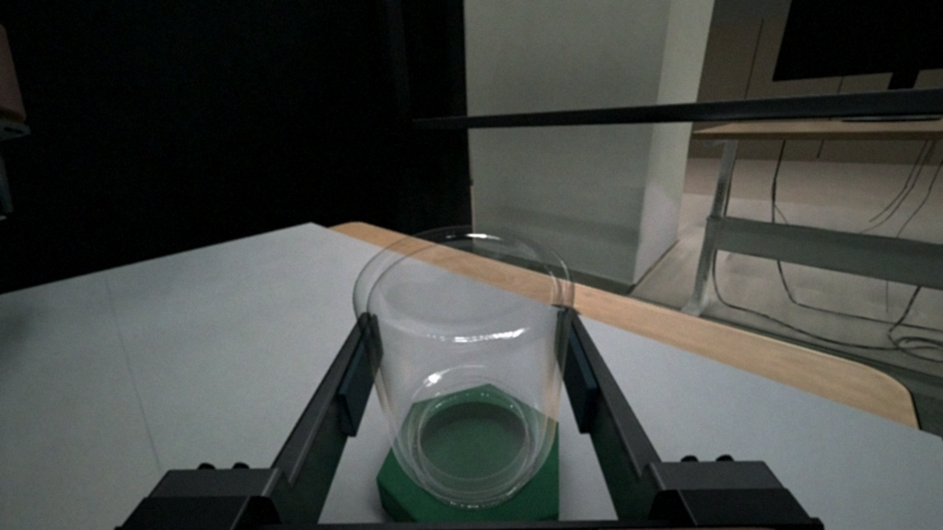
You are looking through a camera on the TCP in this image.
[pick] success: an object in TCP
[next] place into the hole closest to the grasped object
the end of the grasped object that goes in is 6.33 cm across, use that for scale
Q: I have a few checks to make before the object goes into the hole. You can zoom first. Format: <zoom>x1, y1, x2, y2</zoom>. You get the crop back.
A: <zoom>280, 10, 770, 500</zoom>
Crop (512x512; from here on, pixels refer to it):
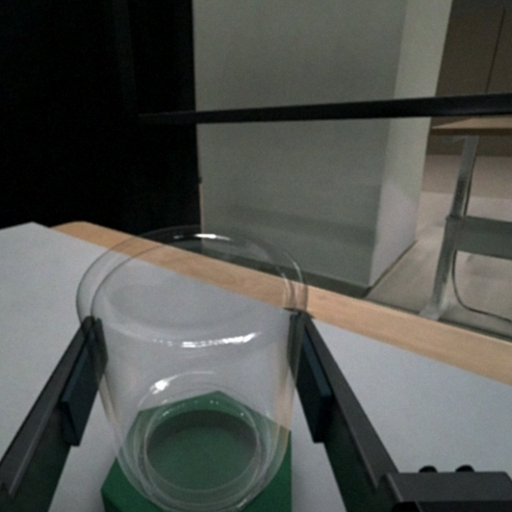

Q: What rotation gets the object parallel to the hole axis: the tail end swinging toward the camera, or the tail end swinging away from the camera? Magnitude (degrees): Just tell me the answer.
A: away, 9.4 degrees

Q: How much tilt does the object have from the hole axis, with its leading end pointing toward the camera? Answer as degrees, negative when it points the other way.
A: -9.4

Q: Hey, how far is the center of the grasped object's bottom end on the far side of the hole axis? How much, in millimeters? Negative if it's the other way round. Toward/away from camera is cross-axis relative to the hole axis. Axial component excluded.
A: -4.9

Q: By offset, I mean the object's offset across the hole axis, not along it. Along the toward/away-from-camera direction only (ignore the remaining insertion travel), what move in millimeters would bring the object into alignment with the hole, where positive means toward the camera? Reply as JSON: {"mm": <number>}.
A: {"mm": -4.9}

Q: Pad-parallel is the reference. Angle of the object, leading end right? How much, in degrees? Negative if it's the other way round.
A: +0.7
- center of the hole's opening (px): (202, 457)
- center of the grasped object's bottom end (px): (202, 452)
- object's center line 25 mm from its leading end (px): (200, 419)
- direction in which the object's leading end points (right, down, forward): [0.04, 0.85, 0.53]
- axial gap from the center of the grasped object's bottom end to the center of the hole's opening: 8.9 mm
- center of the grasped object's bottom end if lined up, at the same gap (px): (201, 444)
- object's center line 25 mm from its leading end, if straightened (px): (200, 411)
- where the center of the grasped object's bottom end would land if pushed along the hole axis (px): (203, 466)
